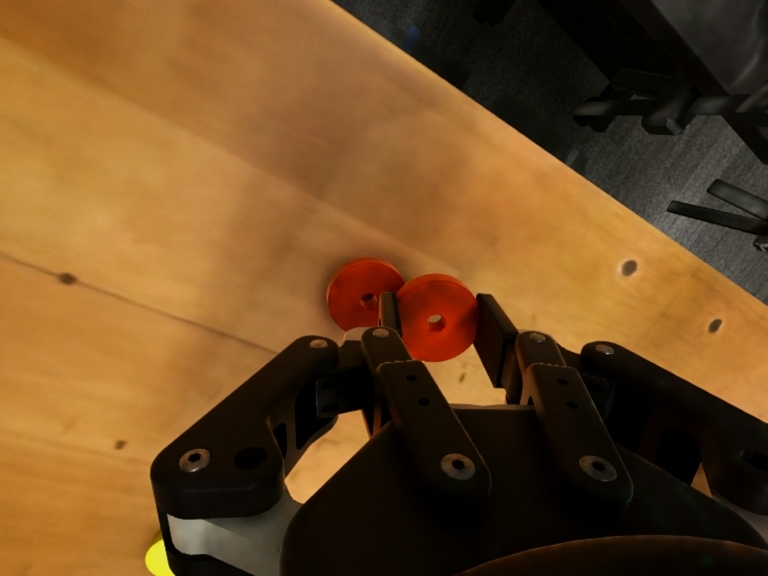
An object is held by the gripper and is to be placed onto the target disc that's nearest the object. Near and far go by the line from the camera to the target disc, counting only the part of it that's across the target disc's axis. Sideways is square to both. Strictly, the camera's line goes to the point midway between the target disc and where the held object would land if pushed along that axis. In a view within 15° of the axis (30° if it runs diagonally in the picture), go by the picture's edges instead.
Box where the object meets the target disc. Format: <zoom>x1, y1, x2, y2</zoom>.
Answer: <zoom>310, 140, 620, 450</zoom>
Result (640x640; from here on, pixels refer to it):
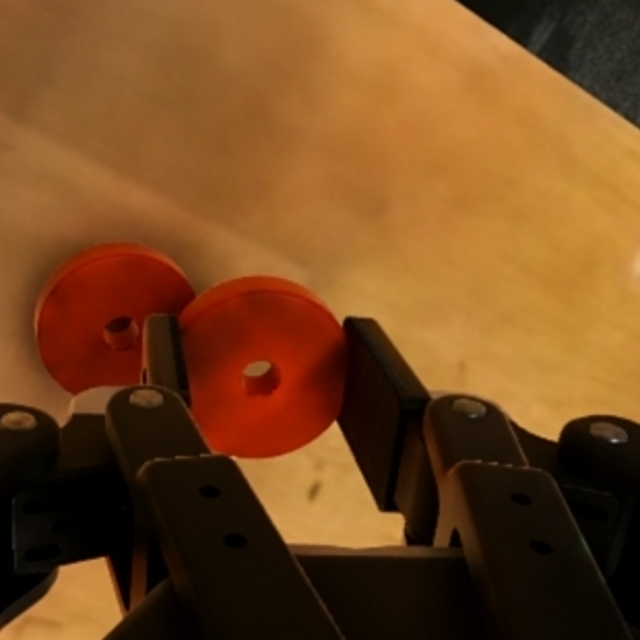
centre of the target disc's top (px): [121, 333]
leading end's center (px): [253, 359]
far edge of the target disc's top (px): [157, 398]
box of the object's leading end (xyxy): [163, 274, 343, 437]
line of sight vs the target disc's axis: 26°
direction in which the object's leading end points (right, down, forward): [-0.03, -0.36, 0.93]
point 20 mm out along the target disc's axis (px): [136, 374]
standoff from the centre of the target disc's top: 1.87 cm
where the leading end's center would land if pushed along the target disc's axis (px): [229, 322]
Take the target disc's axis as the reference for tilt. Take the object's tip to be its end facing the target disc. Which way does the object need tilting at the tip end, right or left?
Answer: Left
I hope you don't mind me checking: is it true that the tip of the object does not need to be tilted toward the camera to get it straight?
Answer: No
